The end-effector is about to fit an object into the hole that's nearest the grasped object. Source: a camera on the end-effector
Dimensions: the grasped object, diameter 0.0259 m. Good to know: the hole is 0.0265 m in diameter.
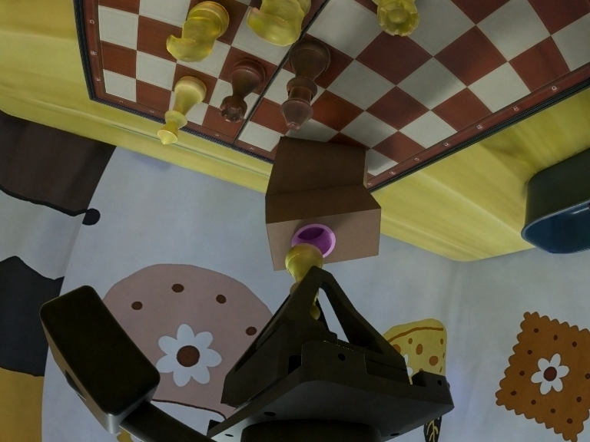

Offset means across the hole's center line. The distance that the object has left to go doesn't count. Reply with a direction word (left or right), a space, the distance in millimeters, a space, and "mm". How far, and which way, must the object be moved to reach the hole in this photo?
right 9 mm

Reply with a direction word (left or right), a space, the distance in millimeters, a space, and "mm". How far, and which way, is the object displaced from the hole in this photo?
left 9 mm

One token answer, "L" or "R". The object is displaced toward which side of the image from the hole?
L

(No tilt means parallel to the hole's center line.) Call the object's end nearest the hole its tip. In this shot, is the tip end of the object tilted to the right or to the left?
It's tilted to the right.

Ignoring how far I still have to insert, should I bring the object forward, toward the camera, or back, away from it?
I should bring it forward.
